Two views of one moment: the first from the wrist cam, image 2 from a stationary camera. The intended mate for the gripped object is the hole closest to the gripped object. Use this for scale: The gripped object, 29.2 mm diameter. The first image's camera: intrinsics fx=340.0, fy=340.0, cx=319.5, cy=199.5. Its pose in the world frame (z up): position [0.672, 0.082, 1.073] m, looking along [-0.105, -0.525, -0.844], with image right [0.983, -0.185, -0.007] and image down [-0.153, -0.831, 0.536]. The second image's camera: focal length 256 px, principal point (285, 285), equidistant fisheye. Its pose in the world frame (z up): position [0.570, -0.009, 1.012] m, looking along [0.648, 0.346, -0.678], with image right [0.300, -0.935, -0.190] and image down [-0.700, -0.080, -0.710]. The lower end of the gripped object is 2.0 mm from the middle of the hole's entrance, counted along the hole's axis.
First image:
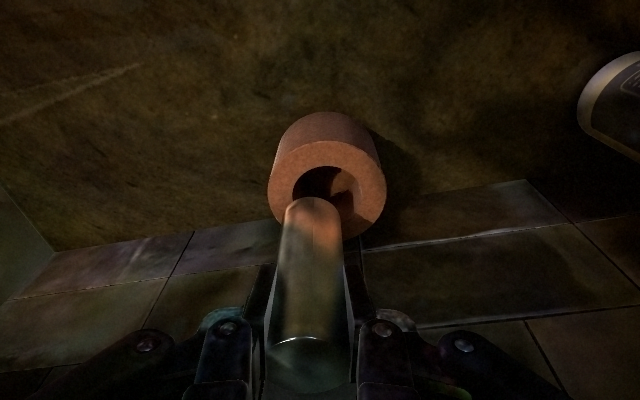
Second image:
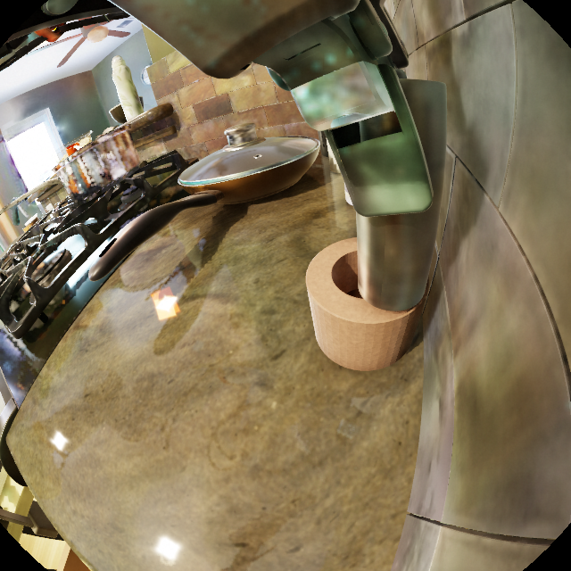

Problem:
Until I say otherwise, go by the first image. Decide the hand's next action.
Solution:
Shift the gripped object 7.6 mm to the right and 12.7 mm nearer to the camera. Then push it straight in.

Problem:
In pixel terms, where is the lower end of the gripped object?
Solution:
(311, 220)

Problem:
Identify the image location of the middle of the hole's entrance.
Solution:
(327, 197)

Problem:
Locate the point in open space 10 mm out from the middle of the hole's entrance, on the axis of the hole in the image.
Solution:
(327, 208)

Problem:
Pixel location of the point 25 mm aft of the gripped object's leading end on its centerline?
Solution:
(310, 253)

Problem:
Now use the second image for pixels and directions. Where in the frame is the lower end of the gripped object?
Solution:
(391, 285)

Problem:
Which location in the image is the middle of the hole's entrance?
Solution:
(367, 271)

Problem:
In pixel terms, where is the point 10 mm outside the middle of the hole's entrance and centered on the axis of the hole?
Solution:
(368, 254)

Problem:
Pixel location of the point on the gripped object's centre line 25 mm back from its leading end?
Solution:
(396, 235)

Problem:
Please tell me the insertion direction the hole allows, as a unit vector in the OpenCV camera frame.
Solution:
[0.19, 0.71, 0.68]

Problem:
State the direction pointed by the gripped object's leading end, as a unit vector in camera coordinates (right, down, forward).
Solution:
[0.19, 0.72, 0.67]

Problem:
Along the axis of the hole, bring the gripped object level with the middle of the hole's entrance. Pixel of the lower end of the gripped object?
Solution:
(391, 289)

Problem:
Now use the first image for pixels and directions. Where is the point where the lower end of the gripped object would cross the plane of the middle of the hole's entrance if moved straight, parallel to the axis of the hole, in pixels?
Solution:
(311, 218)
